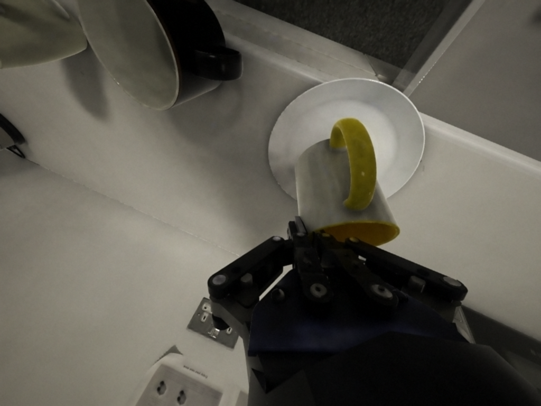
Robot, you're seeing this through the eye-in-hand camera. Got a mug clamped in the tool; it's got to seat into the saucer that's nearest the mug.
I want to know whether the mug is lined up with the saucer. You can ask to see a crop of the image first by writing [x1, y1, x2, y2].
[150, 0, 480, 330]
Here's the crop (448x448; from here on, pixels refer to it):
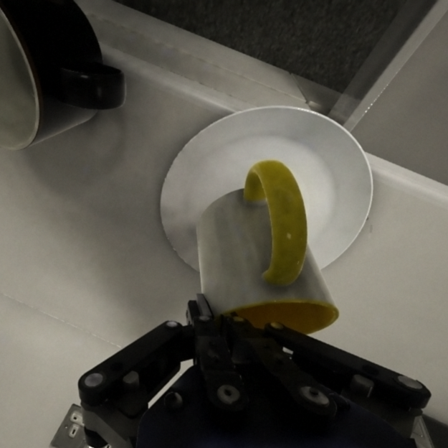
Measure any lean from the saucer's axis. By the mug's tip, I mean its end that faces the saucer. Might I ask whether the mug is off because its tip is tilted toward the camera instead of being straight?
Yes
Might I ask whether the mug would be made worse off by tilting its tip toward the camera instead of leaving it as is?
Yes
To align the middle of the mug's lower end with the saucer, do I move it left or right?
Right
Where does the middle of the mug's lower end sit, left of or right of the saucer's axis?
Left
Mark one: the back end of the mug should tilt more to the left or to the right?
left
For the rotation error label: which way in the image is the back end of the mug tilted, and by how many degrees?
Right, 16°
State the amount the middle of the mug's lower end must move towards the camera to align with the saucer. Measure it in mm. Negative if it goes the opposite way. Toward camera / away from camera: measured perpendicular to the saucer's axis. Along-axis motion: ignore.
-13.5
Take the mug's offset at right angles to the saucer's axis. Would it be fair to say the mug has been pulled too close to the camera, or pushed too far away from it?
pulled
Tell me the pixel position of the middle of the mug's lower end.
(241,224)
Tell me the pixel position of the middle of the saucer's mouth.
(247,221)
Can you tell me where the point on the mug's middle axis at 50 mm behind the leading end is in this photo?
(252,270)
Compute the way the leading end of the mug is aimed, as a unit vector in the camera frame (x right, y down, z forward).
[0.01, -0.85, 0.53]
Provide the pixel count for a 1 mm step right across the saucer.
1.0
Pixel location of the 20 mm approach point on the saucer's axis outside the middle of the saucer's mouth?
(246,232)
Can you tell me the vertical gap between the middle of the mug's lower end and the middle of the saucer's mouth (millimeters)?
28.1 mm
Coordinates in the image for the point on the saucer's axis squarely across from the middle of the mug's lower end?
(245,237)
